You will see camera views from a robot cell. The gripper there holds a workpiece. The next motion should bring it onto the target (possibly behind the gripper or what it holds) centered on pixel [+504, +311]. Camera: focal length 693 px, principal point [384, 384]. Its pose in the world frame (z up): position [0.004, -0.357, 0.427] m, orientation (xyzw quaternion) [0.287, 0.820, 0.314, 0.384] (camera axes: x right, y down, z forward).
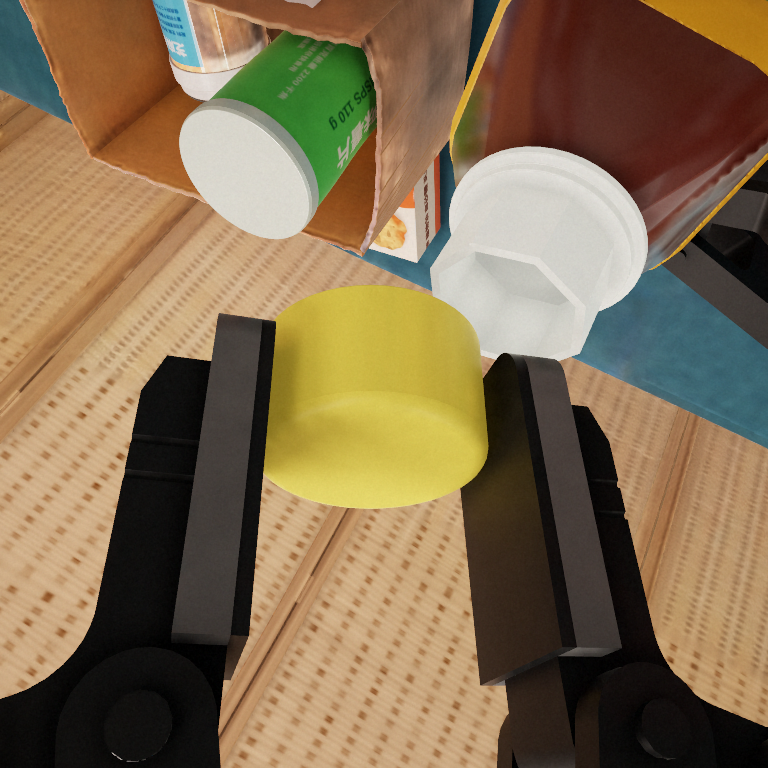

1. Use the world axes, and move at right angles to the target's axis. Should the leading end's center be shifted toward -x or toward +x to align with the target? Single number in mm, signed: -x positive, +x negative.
8.2

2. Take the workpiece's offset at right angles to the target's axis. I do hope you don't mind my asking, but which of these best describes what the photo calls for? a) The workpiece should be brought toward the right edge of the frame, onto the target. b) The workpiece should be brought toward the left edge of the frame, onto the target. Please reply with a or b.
a

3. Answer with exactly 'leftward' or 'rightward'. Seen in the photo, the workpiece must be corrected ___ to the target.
rightward

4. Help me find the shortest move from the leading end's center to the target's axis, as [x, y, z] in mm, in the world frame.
[-8.2, 11.2, 0.0]

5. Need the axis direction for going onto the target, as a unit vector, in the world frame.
[0.00, 0.00, -1.00]

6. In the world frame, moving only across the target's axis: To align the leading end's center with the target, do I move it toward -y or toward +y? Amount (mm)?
+y, 11.2 mm

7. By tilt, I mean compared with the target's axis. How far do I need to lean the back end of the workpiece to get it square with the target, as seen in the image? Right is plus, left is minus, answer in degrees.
-27°

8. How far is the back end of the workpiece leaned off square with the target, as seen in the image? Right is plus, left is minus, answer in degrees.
27°

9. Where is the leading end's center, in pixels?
[371, 356]

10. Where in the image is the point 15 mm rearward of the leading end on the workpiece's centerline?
[371, 449]

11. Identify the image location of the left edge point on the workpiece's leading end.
[263, 338]

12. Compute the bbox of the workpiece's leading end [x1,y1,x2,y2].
[262, 284, 480, 411]

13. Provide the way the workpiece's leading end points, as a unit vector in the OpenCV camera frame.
[-0.01, -0.84, 0.55]

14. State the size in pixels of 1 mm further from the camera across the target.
4.4

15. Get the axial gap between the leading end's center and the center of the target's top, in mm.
16.7 mm

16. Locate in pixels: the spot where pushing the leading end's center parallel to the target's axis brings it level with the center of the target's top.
[420, 279]

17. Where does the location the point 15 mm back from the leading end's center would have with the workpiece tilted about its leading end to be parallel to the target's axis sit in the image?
[319, 437]

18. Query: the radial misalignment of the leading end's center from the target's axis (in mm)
13.9 mm

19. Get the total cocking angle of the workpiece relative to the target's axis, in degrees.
27°
